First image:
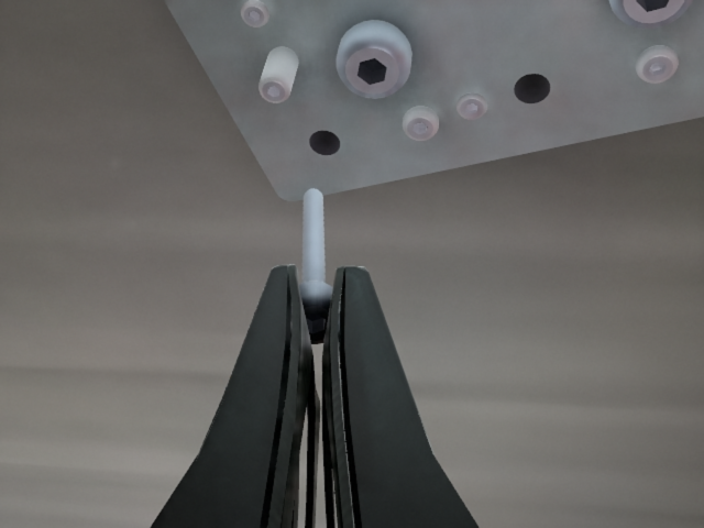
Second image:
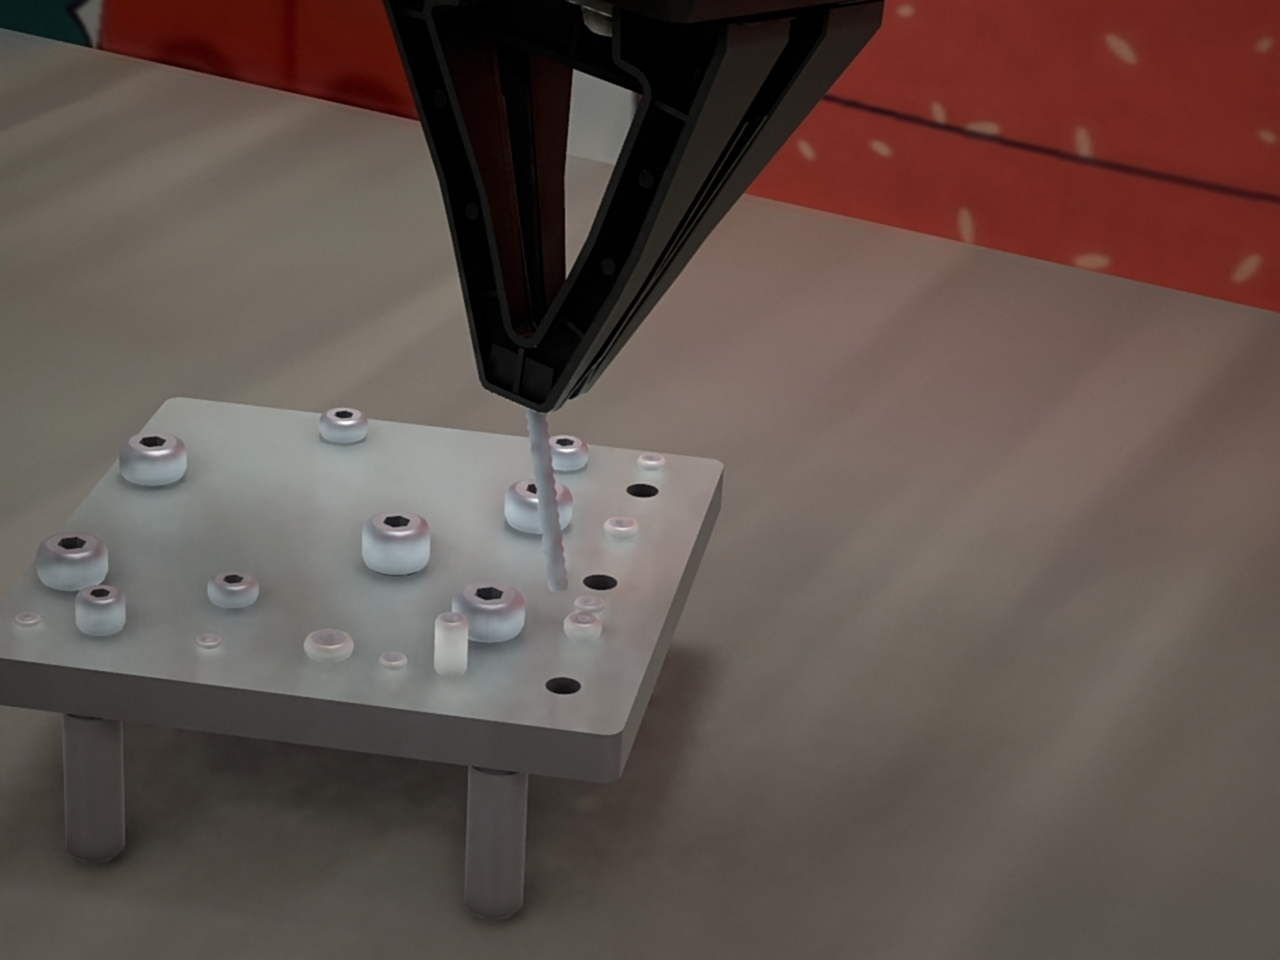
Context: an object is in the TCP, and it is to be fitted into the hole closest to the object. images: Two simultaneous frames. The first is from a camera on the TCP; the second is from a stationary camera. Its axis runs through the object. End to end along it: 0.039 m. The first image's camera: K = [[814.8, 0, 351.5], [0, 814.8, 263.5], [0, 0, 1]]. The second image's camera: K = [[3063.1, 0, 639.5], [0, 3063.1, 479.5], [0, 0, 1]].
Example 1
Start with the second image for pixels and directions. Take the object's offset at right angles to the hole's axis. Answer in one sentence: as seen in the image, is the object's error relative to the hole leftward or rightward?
Its error is leftward.

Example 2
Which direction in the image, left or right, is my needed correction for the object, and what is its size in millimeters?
Right, 1.5 mm

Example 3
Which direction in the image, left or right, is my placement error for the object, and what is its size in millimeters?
Left, 1.5 mm

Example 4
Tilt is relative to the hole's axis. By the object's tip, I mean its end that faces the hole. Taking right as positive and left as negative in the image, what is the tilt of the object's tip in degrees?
10°

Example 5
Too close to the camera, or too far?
Too far.

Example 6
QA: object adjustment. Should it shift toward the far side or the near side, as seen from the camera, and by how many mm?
Near side, 1.4 mm

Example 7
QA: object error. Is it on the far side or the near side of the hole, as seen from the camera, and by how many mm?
Far side, 1.4 mm

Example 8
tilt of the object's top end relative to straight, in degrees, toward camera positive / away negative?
-16°

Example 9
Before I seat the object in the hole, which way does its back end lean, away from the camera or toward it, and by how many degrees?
Away from the camera, by 16 degrees.

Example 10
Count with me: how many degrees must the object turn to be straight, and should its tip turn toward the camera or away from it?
16 degrees, away from the camera.
